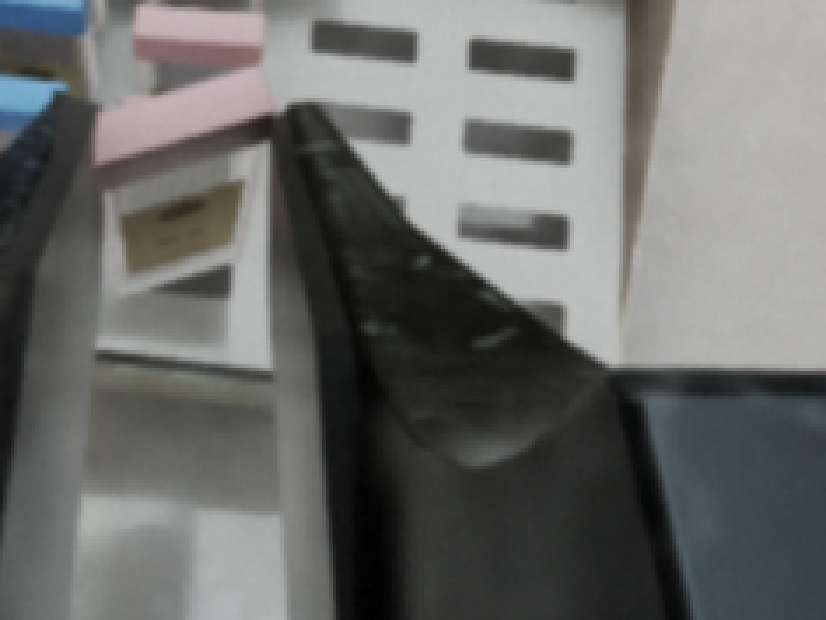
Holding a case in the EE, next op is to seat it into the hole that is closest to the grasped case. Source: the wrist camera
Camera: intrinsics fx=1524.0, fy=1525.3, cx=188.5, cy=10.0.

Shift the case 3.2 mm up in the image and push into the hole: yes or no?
No. Turn the case 25° clockwise, as seen from its tail end. Then make that move, and push it straight in.
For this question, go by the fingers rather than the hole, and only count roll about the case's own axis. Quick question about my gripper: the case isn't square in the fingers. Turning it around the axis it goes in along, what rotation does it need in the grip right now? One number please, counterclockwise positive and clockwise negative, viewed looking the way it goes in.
-19°
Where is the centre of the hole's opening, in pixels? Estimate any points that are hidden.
[175, 275]
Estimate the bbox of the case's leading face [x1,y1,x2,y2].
[106, 224, 242, 300]
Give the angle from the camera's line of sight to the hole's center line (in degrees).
10°
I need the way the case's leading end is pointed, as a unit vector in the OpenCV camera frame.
[-0.01, 0.34, 0.94]
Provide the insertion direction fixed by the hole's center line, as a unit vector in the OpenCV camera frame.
[0.00, 0.34, 0.94]
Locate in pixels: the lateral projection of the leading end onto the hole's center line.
[174, 239]
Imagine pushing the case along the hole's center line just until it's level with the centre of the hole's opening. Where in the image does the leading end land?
[176, 295]
